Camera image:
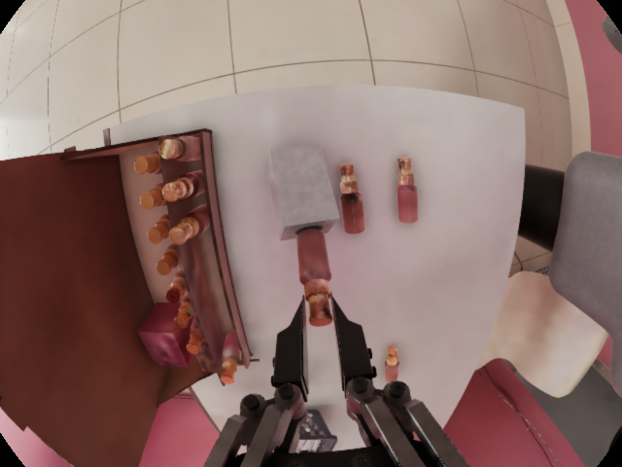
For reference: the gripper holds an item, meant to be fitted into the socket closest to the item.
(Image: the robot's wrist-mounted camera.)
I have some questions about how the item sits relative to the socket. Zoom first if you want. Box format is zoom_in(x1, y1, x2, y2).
zoom_in(240, 190, 380, 330)
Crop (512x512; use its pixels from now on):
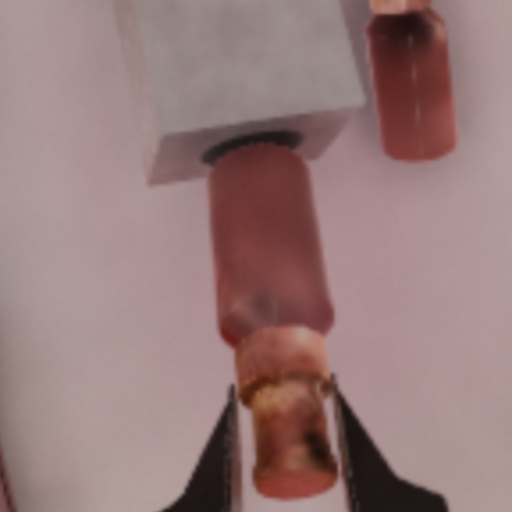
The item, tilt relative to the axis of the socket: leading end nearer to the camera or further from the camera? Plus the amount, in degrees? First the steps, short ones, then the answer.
If it were straight, the item would be seen about 77° from end-on
It's seen about 50° from end-on
Its tail end leans 77 - 50 = 27° nearer to the camera, so its leading end points further from the camera
=> 27° further
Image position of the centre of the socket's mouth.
x=252, y=148
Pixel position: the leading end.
x=258, y=173
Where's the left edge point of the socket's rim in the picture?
x=199, y=160
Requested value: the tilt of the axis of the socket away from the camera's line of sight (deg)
75
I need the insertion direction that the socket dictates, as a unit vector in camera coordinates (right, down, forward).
[-0.21, -0.95, 0.25]
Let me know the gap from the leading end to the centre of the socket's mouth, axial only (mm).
5.9
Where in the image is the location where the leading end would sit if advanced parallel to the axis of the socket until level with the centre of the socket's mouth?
x=251, y=142
